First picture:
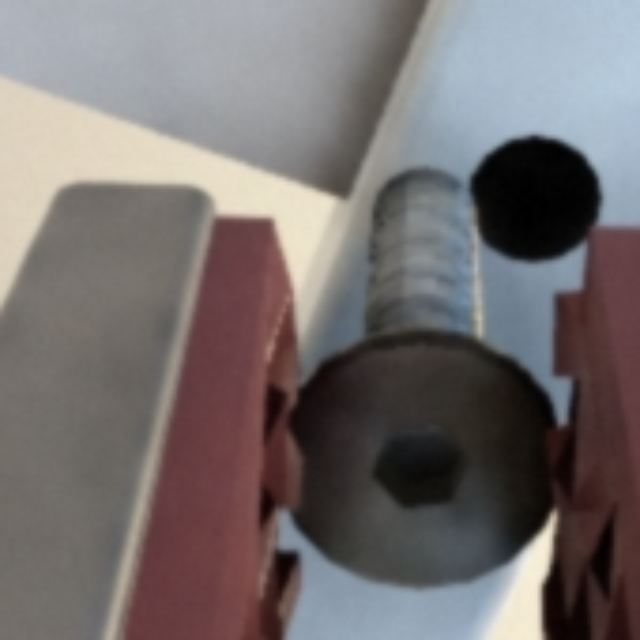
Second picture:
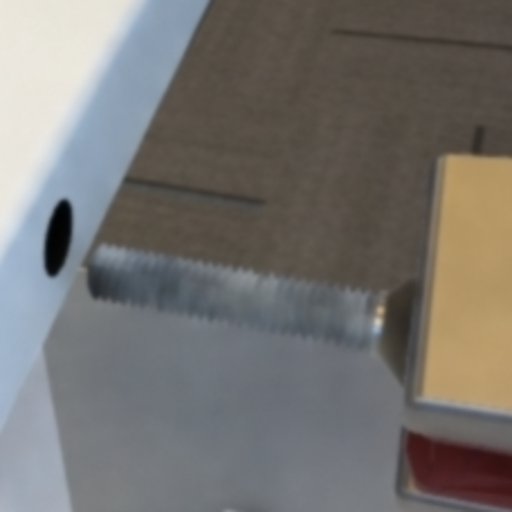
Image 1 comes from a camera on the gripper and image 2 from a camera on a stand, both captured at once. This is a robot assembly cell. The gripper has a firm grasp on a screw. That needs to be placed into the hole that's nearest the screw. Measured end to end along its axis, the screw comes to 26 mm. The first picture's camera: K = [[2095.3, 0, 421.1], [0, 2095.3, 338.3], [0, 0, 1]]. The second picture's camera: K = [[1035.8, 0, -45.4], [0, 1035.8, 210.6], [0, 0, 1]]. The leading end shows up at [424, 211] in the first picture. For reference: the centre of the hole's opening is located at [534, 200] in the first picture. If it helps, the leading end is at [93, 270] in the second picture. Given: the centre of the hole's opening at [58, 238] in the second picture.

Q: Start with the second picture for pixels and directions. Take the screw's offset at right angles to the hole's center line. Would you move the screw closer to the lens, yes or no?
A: Yes
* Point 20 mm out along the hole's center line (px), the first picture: [546, 382]
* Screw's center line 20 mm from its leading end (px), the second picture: [349, 317]
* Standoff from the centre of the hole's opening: 0.19 cm

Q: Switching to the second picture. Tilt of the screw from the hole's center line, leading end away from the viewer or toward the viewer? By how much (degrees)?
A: Away, 1°

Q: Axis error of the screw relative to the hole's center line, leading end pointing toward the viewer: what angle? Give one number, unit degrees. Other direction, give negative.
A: -1
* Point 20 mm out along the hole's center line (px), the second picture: [322, 284]
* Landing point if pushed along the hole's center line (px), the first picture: [425, 196]

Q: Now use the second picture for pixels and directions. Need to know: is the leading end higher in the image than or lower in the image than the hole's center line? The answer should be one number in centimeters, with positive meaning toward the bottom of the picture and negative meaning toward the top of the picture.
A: 0.21
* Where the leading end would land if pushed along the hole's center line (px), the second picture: [71, 266]
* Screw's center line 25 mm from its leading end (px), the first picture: [420, 457]

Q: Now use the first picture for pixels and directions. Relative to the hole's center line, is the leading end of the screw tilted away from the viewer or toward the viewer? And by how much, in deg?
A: 0°
